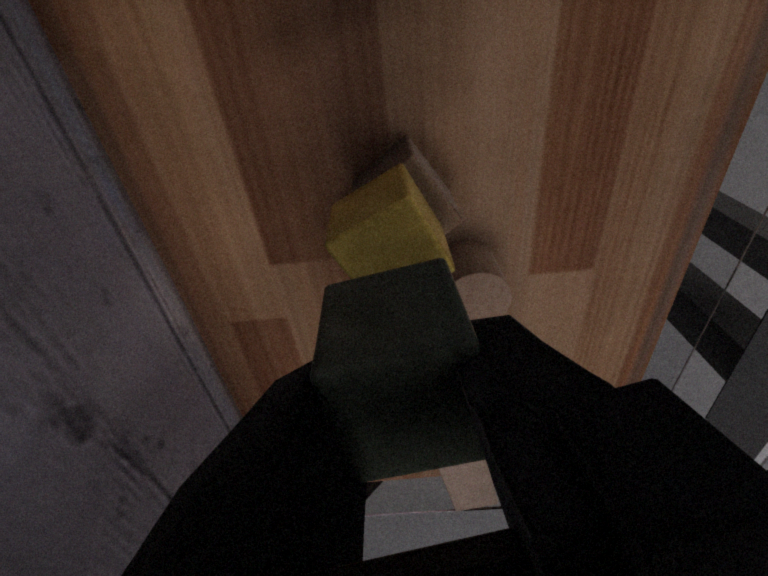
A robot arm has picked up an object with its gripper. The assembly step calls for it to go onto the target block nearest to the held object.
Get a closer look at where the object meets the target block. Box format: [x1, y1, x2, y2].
[250, 206, 620, 576]
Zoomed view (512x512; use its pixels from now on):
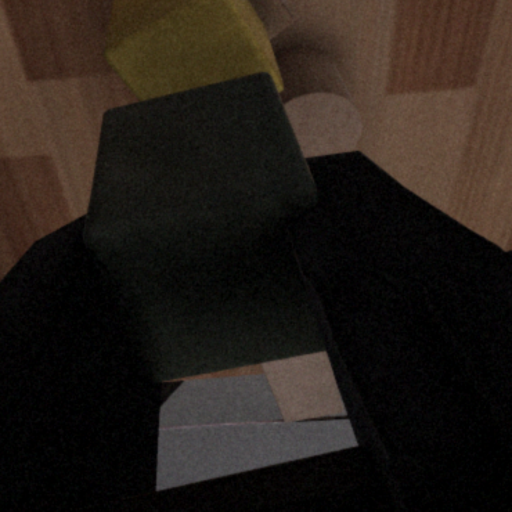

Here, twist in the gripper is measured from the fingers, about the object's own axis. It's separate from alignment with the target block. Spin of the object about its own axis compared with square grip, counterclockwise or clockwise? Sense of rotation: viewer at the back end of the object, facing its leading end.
clockwise

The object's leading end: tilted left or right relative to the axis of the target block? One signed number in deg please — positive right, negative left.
-0.8

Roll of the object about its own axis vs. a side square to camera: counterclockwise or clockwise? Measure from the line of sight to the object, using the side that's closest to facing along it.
counterclockwise

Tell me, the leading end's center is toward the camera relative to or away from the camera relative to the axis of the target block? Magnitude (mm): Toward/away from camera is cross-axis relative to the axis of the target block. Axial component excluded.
0 mm

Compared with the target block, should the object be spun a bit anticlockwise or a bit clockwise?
anticlockwise

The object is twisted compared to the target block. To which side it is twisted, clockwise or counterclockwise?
Clockwise
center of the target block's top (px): (196, 74)
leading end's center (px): (204, 162)
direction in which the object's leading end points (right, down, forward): [-0.04, -0.50, 0.86]
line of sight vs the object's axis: 35.4°

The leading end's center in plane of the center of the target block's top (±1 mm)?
no
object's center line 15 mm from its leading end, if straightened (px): (210, 231)
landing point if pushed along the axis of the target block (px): (196, 74)
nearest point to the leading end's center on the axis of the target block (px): (203, 162)
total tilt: 5.0°
